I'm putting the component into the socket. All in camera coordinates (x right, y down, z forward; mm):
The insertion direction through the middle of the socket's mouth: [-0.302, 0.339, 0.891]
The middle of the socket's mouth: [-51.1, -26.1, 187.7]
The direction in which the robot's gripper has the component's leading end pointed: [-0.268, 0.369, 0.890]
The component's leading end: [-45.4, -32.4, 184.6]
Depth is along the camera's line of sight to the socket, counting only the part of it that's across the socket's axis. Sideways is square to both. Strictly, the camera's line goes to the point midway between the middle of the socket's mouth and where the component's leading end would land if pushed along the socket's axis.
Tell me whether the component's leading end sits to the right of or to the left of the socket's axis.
Right

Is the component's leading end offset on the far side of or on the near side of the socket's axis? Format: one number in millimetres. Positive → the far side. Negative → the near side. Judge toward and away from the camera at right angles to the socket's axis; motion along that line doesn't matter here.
4.9

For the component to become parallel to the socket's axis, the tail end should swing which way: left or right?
Right

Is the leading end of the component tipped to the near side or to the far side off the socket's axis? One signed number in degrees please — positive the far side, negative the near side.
-2
